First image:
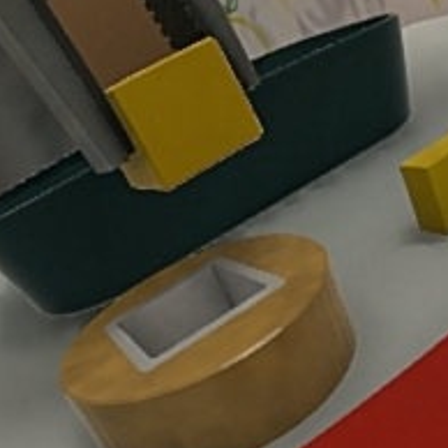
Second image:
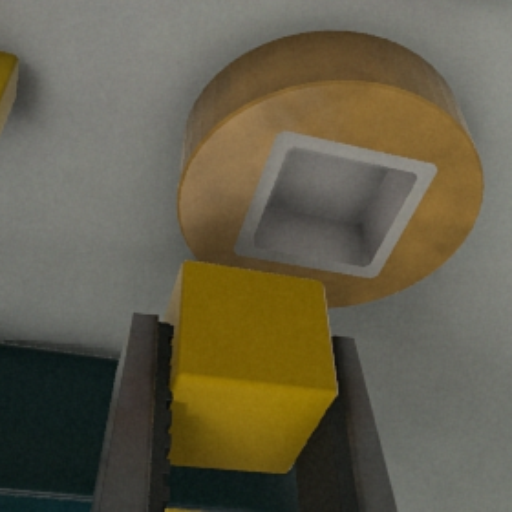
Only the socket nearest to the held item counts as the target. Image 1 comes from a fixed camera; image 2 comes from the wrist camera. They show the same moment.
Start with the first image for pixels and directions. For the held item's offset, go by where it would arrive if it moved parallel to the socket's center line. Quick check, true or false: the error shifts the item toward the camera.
False

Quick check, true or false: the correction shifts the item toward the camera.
True

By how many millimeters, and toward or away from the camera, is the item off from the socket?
13.9 mm away from the camera.

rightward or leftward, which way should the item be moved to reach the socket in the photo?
leftward
